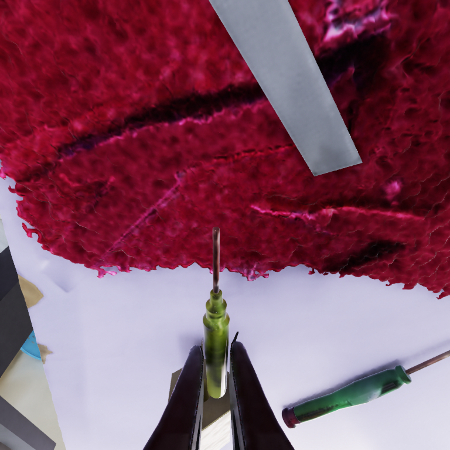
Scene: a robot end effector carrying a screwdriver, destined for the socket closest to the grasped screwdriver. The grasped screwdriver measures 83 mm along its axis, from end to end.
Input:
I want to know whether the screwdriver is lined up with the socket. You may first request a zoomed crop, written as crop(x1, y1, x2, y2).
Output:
crop(140, 320, 270, 450)
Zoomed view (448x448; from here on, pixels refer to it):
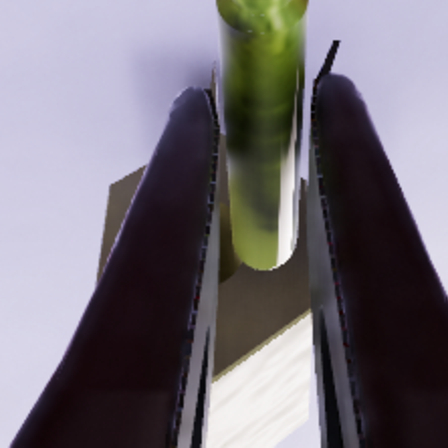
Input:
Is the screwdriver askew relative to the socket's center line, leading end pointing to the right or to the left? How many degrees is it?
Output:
Left, 0.5°
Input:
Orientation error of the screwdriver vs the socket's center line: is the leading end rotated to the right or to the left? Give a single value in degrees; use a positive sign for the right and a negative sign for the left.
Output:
-0.5
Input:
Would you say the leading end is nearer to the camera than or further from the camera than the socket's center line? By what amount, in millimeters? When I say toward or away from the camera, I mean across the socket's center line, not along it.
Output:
Nearer, 8.8 mm
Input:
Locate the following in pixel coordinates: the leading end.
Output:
(264, 236)
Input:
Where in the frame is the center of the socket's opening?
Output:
(205, 243)
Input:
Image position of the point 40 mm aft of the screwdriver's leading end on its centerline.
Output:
(263, 41)
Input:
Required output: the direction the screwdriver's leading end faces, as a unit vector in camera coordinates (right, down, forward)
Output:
[-0.01, 0.84, 0.55]
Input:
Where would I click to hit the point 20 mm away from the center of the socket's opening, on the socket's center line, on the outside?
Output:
(197, 170)
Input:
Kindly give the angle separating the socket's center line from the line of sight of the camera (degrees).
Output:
24.0°
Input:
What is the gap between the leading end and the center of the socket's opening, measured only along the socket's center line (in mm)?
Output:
19.3 mm
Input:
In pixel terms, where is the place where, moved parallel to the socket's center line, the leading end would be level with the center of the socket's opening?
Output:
(266, 304)
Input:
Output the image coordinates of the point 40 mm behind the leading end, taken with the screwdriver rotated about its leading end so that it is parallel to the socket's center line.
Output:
(259, 41)
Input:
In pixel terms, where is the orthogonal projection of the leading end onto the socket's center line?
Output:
(197, 173)
